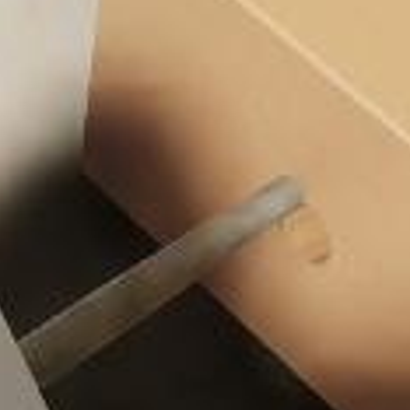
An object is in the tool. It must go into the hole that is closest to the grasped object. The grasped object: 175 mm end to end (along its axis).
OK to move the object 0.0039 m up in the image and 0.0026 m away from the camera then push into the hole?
No. That move goes the wrong way. Tilt the object's tail end 4° up in the image and 5° away from the camera, pivoting on its leading end. Move the object 0.0039 m down in the image and 0.0026 m away from the camera. Then guide it straight in.
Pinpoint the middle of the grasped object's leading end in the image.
(290, 190)
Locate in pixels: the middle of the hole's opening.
(306, 233)
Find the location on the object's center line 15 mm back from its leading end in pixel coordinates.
(162, 276)
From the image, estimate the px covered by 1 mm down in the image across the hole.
11.8
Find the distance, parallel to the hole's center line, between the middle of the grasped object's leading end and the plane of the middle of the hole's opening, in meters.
0.0010 m
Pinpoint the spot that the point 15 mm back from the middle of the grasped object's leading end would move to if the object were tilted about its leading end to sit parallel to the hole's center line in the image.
(148, 270)
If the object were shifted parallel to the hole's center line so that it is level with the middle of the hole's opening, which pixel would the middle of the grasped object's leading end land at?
(299, 185)
